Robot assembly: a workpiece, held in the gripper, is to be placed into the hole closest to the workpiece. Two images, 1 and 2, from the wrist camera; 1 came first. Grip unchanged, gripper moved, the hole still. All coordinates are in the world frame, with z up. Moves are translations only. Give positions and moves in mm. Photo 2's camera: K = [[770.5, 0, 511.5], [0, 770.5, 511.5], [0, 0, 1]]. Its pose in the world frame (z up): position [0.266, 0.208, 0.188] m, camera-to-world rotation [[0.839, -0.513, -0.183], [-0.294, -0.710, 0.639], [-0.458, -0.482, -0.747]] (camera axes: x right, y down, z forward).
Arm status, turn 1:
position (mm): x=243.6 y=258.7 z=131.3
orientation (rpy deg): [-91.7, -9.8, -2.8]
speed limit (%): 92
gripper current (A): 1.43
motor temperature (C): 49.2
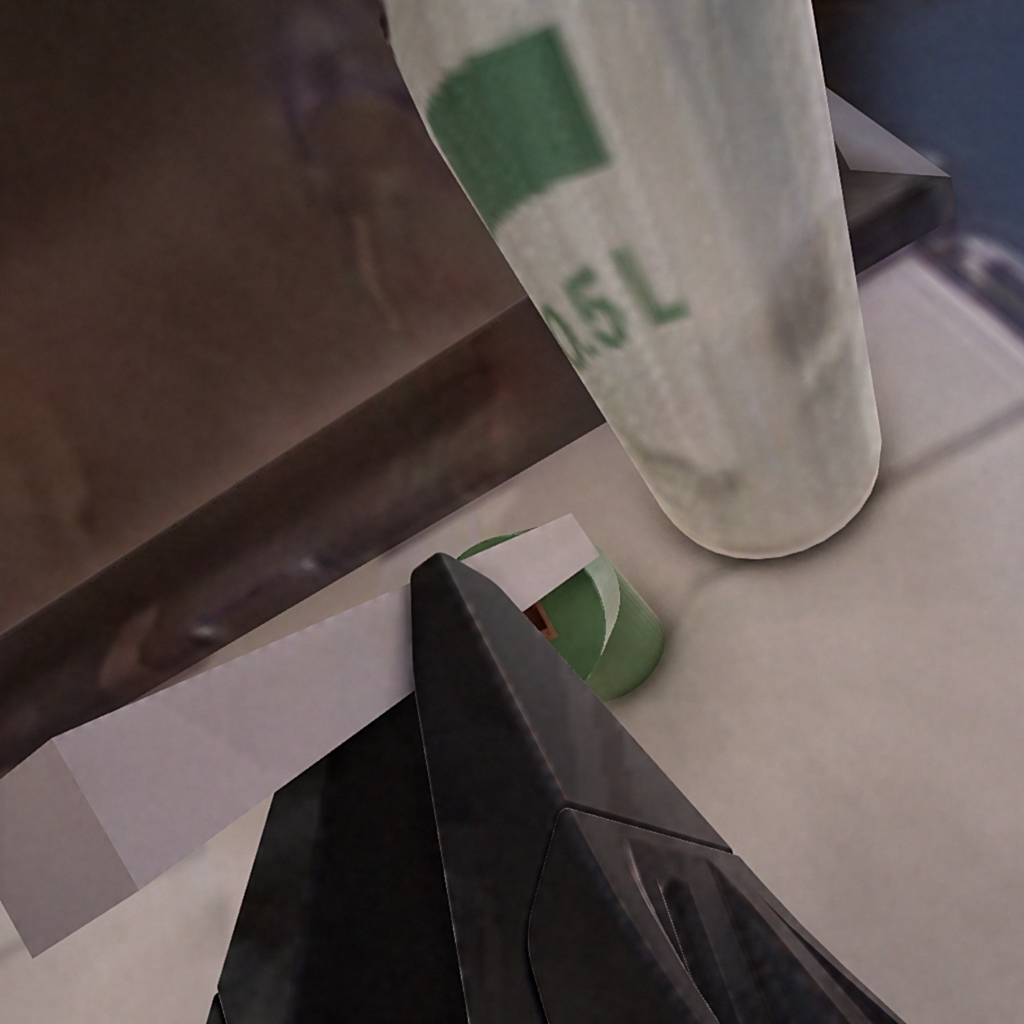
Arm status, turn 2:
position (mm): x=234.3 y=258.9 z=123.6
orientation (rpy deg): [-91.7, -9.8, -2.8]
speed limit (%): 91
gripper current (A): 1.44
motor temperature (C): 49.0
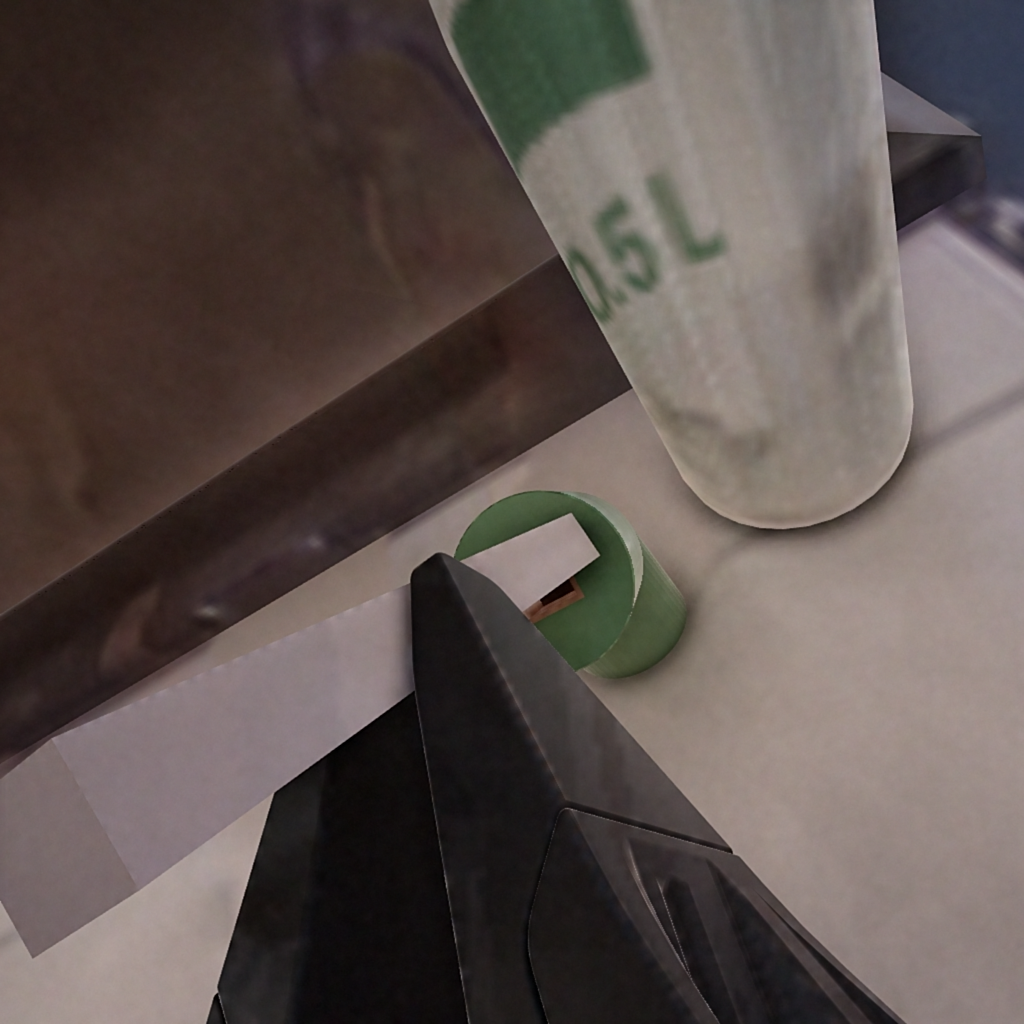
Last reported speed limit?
91%
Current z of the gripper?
123.6 mm
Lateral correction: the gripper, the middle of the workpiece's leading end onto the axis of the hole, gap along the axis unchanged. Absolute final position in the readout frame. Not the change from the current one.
x=226.7 y=256.2 z=121.6
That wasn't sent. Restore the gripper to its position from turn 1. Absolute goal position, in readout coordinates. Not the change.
x=243.6 y=258.7 z=131.3
